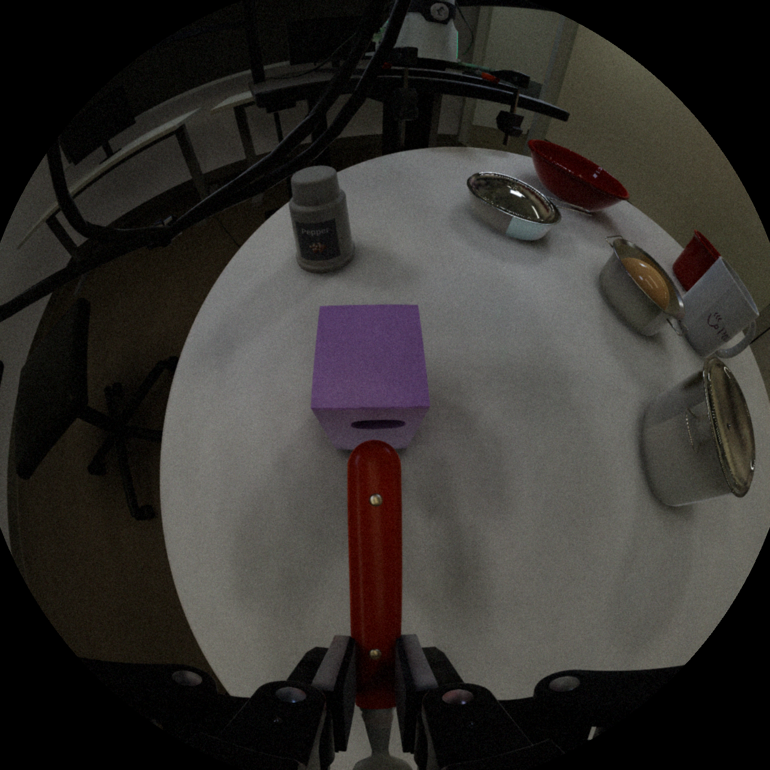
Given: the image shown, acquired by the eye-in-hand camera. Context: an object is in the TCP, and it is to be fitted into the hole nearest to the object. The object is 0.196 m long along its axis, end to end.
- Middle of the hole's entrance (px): (378, 424)
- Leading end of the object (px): (373, 440)
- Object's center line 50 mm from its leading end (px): (377, 593)
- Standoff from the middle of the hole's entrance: 7.1 mm
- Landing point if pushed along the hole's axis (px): (373, 420)
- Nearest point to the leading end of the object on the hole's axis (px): (378, 444)
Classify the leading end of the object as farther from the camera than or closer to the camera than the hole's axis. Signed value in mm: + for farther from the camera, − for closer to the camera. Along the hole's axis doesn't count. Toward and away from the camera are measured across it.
-5.3
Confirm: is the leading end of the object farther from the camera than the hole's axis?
No
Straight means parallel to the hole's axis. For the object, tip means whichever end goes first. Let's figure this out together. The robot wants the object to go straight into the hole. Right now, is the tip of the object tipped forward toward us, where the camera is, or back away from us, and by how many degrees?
Back away from us, 4 degrees.
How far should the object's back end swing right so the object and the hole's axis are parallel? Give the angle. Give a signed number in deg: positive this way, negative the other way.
1
